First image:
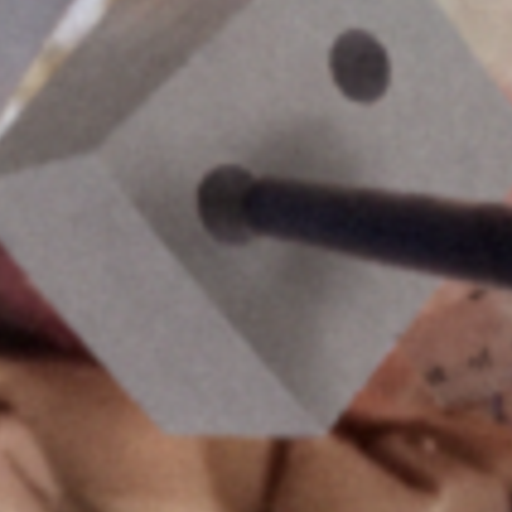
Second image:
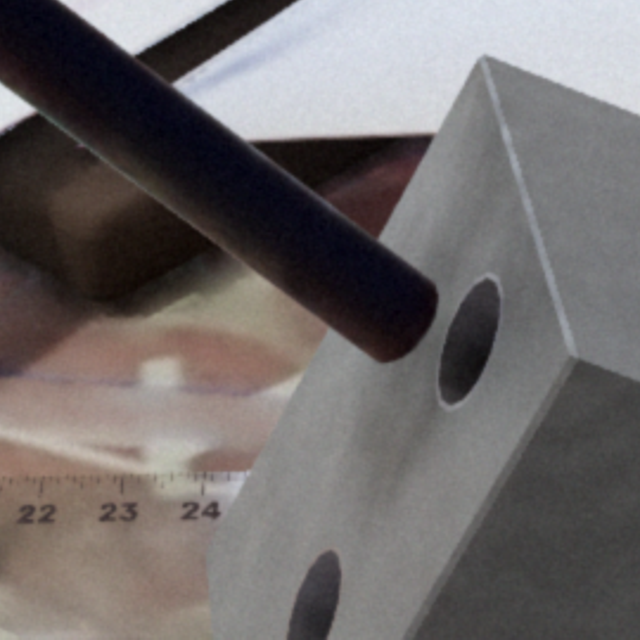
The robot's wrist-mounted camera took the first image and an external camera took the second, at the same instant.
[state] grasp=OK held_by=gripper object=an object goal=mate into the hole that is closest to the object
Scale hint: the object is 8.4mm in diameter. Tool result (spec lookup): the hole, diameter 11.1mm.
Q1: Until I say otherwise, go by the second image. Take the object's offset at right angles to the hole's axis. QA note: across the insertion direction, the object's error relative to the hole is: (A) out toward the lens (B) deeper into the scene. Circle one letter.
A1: B
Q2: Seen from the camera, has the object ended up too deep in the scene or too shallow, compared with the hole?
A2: Too deep
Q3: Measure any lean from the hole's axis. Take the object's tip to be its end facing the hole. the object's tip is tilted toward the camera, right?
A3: no
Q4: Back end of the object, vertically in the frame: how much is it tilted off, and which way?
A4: 14°, up
